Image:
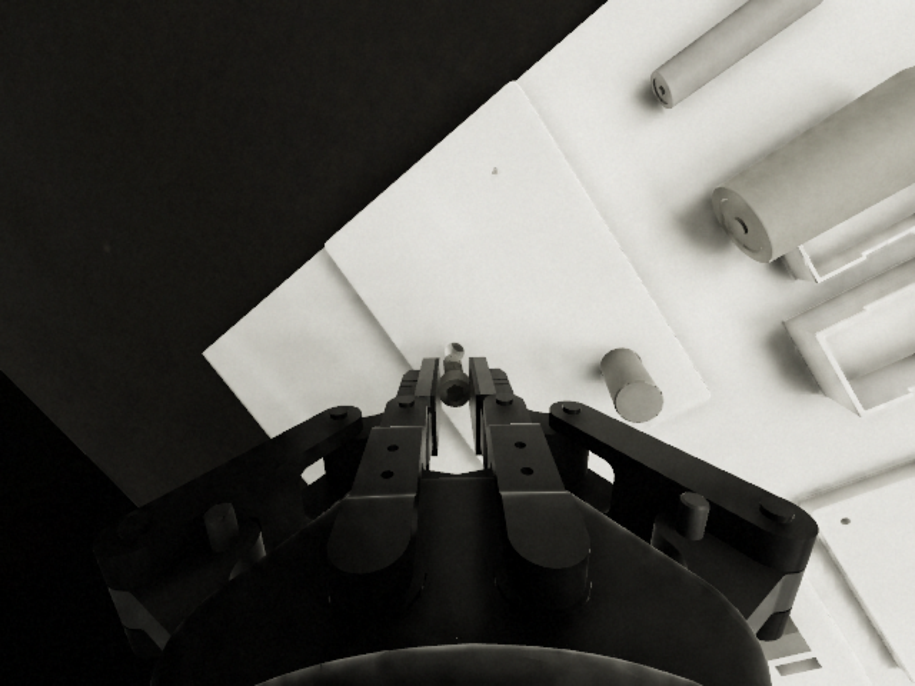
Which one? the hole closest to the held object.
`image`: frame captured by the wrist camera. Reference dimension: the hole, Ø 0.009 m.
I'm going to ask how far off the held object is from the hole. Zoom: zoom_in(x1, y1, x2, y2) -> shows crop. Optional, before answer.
zoom_in(370, 320, 520, 470)
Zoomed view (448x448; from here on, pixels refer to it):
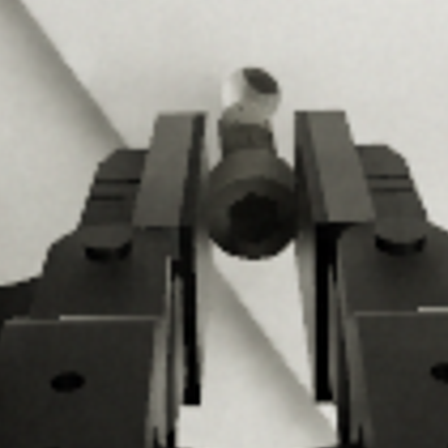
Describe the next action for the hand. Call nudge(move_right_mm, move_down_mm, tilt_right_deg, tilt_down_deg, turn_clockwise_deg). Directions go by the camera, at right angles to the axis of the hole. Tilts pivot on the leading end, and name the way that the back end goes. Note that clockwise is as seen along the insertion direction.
nudge(-0.5, -2.7, -15, -6, 0)
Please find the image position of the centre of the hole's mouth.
(250, 95)
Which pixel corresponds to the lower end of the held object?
(245, 124)
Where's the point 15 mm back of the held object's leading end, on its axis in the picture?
(250, 171)
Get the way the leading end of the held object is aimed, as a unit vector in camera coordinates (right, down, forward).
[-0.05, -0.39, 0.92]
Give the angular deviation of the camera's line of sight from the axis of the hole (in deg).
22.1
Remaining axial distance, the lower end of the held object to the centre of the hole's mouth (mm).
5.9 mm
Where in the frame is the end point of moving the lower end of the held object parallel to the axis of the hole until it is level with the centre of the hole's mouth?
(254, 112)
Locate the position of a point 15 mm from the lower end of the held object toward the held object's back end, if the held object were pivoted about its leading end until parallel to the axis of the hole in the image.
(222, 160)
